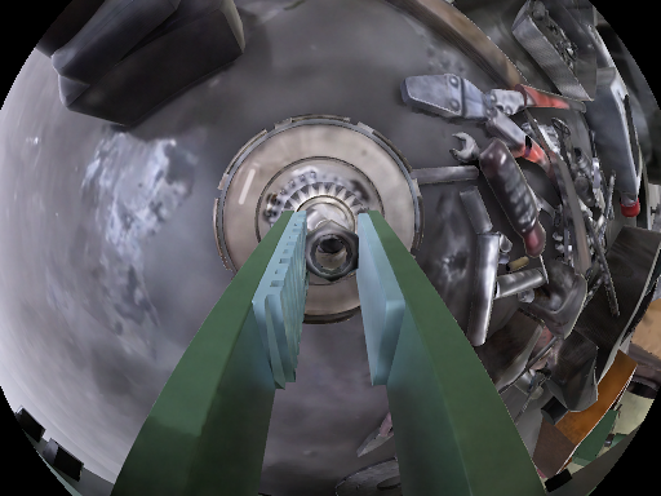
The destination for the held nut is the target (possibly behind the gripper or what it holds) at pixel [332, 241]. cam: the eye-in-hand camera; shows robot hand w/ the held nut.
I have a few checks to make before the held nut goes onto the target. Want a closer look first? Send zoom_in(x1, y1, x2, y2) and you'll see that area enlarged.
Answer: zoom_in(250, 180, 380, 310)
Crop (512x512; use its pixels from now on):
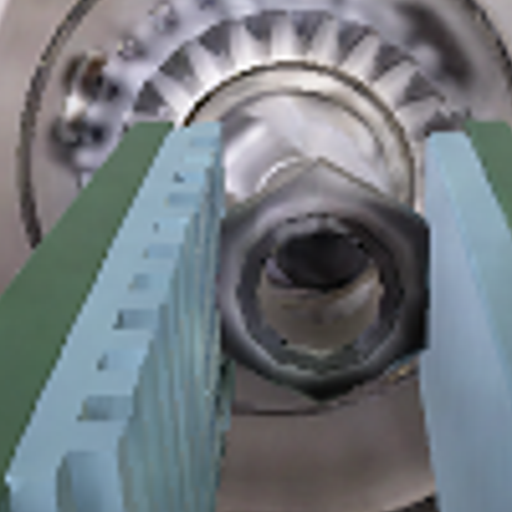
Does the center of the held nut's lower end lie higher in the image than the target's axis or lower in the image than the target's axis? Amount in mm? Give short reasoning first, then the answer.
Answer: Leading end at (320,270), target at (325,244)
Gap along the axis ≈ 1.4 mm
Pushed straight on, it lands at (319,267)
Its miss has a component of 23.0 px toward the bottom of the picture
Scale that way ≈ 11.45 px/mm
Offset = 23.0 / 11.45 = 2.0 mm
Answer: 2.0 mm lower
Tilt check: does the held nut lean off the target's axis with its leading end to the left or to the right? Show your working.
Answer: Leading end at (320,270)
10 mm back along its center line: (319,298)
If it were straight, that would be at (335,298)
The difference has a component of 15.6 px to the left
At about 13.48 px/mm, that's 15.6 / 13.48 = 1.2 mm
Its rear end leans asin(1.2 / 10) = 7° that way, so its leading end points to the right
Answer: right
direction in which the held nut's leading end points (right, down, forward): [0.01, -0.21, 0.98]
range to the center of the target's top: 8.3 cm
